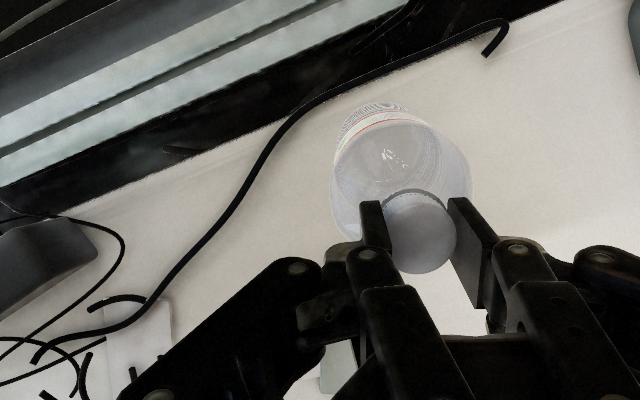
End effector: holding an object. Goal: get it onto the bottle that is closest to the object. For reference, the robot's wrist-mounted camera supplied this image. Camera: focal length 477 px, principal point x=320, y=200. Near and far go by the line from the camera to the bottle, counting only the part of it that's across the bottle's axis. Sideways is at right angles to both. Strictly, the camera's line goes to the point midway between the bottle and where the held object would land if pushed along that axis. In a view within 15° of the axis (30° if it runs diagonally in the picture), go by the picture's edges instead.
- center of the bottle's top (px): x=409, y=215
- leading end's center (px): x=410, y=224
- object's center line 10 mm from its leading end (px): x=415, y=233
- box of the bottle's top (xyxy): [379, 186, 439, 244]
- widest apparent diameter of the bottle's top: 61 px
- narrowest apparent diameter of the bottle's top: 57 px
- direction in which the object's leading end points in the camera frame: [0.01, -0.28, 0.96]
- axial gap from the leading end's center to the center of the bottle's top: 14.6 mm
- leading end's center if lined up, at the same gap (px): x=414, y=227
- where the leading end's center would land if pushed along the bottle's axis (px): x=405, y=212
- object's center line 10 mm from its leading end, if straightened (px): x=414, y=233
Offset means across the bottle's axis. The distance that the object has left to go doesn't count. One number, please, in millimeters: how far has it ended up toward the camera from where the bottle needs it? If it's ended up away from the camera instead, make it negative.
+1.9 mm
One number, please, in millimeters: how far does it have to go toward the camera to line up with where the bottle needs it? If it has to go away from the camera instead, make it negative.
-1.9 mm
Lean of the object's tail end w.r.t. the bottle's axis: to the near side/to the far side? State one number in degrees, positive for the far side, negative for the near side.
+1.4
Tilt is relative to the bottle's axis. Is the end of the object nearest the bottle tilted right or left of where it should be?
left
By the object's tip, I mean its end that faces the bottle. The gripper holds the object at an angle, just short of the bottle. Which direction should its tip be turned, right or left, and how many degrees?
Right, 2.1 degrees
